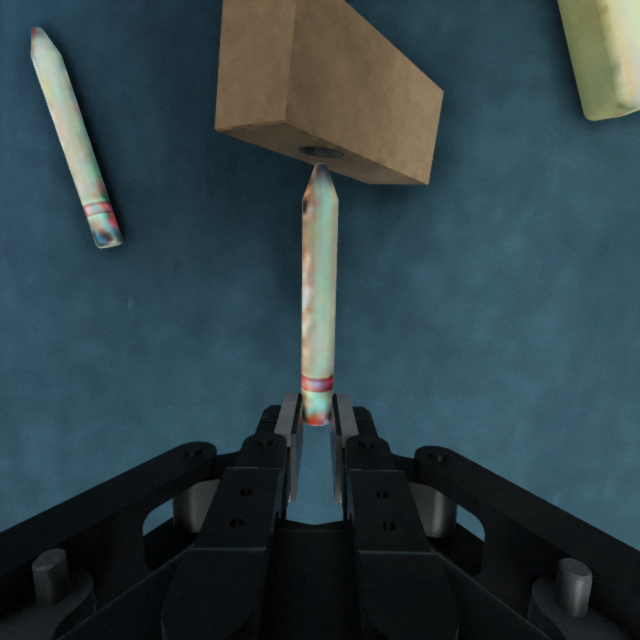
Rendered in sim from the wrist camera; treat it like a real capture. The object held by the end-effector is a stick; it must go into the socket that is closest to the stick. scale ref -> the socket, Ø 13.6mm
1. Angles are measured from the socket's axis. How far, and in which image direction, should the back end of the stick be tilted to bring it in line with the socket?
6.0° to the left
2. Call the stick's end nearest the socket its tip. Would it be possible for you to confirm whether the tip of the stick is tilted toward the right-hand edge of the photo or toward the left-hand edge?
It is tilted toward the left-hand edge.
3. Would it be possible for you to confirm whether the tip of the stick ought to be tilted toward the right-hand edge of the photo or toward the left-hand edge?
It ought to be tilted toward the right-hand edge.
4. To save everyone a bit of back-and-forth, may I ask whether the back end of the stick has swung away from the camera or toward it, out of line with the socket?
Away
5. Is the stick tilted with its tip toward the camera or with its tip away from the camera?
It's tilted 3.1° with its tip toward the camera.
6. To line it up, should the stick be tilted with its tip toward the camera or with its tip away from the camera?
Tilt it 3.1° with its tip away from the camera.
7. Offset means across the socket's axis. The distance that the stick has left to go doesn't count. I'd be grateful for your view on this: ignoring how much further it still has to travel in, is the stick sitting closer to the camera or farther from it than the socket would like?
closer
